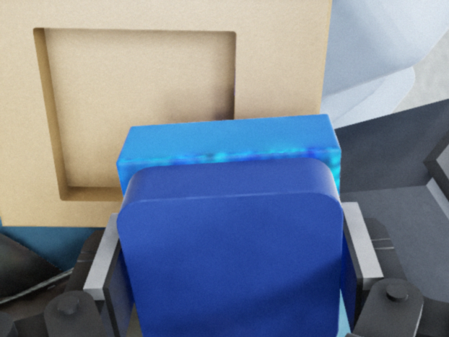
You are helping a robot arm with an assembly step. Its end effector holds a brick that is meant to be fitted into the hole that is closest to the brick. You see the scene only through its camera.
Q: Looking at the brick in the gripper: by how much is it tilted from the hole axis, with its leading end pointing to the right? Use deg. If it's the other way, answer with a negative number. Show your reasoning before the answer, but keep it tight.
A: Leading end at x=235, y=201
30 mm back along its center line: x=235, y=257
If it were straight, that would be at x=237, y=254
The difference has a component of 1.5 px to the left
At about 3.33 px/mm, that's 1.5 / 3.33 = 0.5 mm
Its rear end leans asin(0.5 / 30) = 1° that way, so its leading end points to the right
Final answer: 1
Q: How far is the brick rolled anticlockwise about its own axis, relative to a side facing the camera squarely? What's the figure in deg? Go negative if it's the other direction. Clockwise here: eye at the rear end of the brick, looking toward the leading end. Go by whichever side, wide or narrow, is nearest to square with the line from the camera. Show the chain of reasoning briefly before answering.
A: Across its leading end, its midline runs from x=145, y=206 to x=327, y=196
Square to the camera, that would run from x=144, y=200 to x=326, y=202
So it's rolled about 5° anticlockwise
Final answer: 5
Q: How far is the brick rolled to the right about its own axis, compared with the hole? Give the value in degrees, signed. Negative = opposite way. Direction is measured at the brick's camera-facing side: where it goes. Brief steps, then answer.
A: Across its leading end, its midline runs from x=145, y=206 to x=327, y=196
Matched to the hole, that would run from x=144, y=199 to x=326, y=203
So it's rolled about 6° to the left
Final answer: -6
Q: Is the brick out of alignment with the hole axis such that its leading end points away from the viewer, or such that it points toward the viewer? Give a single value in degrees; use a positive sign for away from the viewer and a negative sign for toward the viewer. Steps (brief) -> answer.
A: If it were straight, the brick would be seen about 32° from end-on
It's seen about 34° from end-on
Its rear end leans 34 - 32 = 2° away from the viewer, so its leading end points toward the viewer
Final answer: -2
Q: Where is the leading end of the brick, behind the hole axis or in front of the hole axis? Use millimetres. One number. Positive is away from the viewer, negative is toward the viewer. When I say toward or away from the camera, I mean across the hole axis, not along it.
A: 13.7
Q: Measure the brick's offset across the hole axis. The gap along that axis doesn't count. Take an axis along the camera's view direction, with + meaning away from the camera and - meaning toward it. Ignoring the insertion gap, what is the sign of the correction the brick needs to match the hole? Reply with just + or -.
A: -
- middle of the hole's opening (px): x=141, y=123
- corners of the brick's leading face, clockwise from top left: x=129, y=125, x=329, y=112, x=325, y=266, x=158, y=274
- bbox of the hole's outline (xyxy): [32, 27, 236, 203]
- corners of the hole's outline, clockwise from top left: x=32, y=27, x=236, y=31, x=232, y=203, x=60, y=200
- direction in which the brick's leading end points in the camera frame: [0.01, -0.52, 0.86]
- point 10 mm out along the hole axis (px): x=137, y=134
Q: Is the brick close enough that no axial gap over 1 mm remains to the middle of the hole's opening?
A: no
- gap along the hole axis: 23.1 mm
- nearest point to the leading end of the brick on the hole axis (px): x=131, y=151
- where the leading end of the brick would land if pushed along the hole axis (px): x=234, y=169
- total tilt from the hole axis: 2°
